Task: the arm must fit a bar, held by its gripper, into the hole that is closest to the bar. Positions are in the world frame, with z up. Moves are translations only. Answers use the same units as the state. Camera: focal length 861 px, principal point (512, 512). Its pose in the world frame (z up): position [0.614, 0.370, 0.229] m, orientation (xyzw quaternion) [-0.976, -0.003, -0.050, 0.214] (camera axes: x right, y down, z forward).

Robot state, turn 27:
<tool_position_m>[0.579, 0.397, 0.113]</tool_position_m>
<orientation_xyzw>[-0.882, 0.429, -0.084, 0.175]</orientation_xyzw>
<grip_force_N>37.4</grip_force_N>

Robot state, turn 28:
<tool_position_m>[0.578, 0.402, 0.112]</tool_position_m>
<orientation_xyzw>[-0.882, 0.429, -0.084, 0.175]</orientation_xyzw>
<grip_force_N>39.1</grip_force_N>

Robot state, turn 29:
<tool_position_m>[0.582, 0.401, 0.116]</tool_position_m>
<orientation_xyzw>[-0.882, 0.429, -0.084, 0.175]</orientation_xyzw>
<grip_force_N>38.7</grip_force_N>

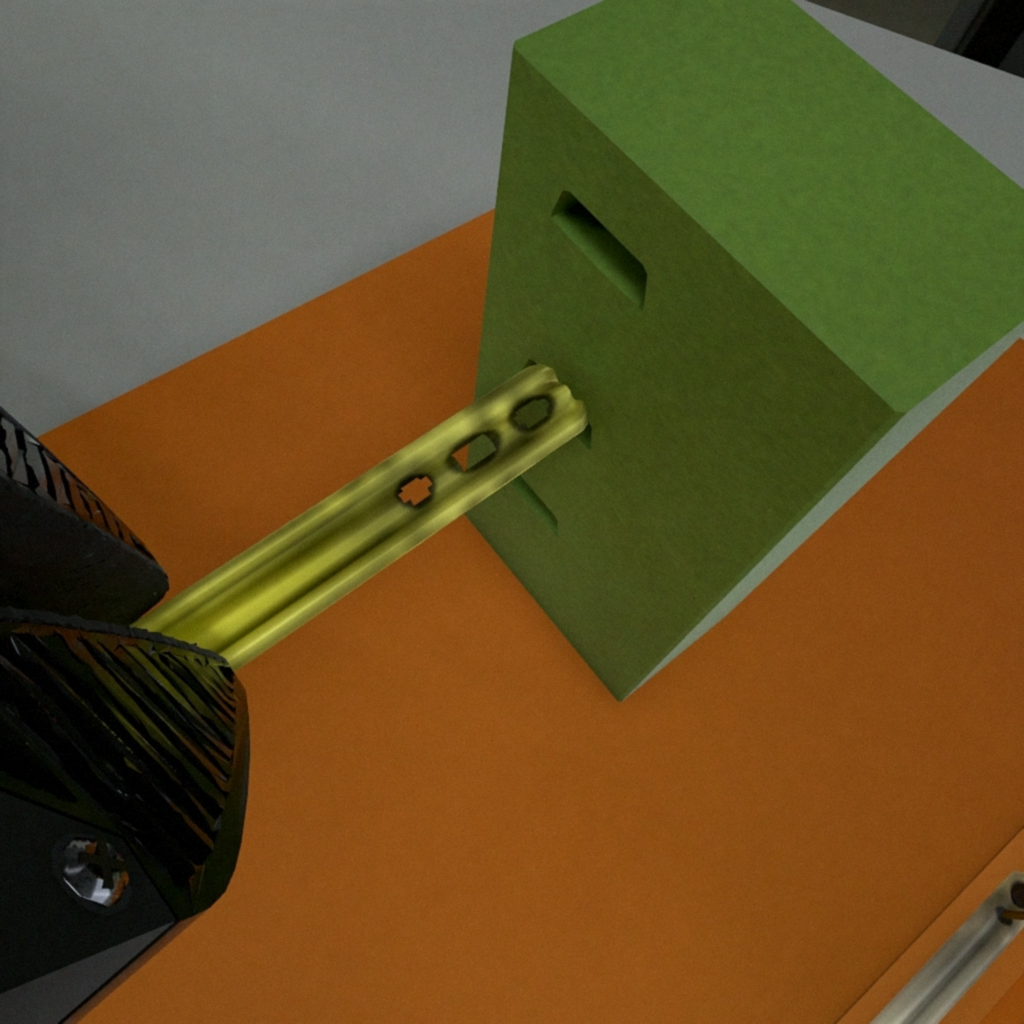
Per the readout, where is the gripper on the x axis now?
0.582 m
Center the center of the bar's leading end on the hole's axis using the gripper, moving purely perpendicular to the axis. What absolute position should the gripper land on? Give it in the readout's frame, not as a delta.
[0.580, 0.403, 0.106]
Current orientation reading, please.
[-0.882, 0.429, -0.084, 0.175]
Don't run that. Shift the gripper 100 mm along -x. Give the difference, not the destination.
[-0.100, 0.000, 0.000]
